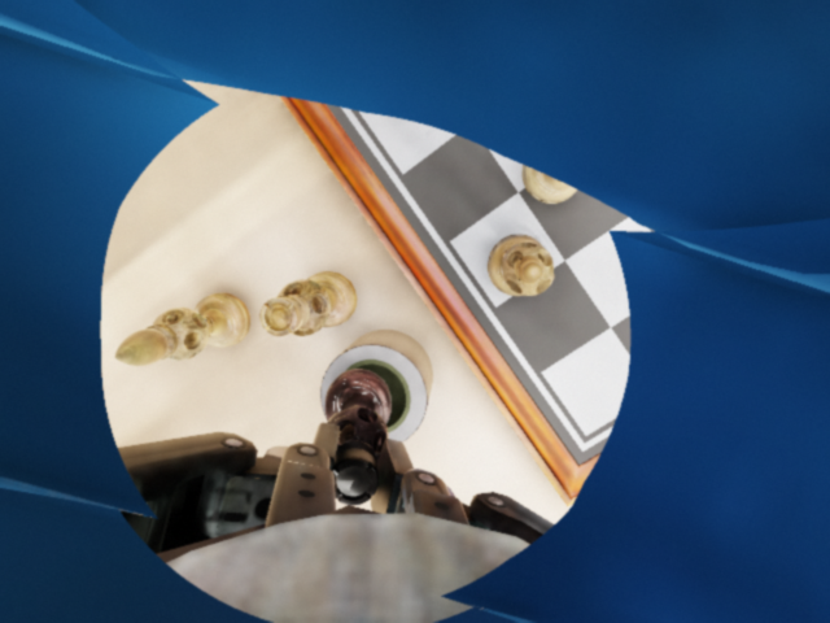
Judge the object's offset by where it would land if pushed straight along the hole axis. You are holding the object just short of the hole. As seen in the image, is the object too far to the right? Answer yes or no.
No
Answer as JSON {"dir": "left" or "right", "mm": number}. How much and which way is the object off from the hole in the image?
{"dir": "left", "mm": 5.6}
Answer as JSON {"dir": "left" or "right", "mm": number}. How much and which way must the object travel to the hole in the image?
{"dir": "right", "mm": 5.6}
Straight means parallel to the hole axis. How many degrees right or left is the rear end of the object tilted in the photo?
11° right.
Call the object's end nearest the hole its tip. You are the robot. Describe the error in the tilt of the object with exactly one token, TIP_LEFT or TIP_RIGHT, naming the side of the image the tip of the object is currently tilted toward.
TIP_LEFT
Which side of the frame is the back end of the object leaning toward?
Right
